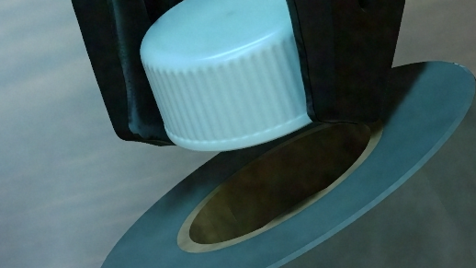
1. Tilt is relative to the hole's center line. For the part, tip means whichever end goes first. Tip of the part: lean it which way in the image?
Right

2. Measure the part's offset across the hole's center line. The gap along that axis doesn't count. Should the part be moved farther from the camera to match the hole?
No

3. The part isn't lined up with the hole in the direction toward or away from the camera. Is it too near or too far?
Too far

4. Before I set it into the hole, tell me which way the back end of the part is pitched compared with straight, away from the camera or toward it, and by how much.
Toward the camera by 9.0°

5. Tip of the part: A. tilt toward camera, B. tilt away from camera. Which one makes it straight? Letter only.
A

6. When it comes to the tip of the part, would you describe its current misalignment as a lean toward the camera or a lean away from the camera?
Away

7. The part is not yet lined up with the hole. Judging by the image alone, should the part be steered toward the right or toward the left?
Toward the left

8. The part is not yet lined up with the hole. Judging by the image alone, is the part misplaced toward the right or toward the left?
Toward the right

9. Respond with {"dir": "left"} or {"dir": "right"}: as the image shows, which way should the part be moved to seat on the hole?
{"dir": "left"}
